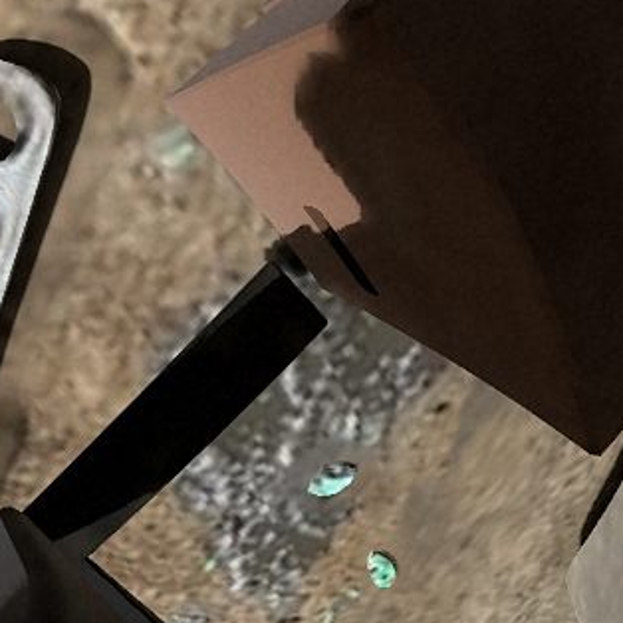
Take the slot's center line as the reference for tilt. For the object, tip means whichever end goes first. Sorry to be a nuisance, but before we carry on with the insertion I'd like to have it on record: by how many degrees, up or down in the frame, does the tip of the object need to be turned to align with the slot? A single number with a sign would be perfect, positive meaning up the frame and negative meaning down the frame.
-3°

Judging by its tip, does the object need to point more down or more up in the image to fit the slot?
down
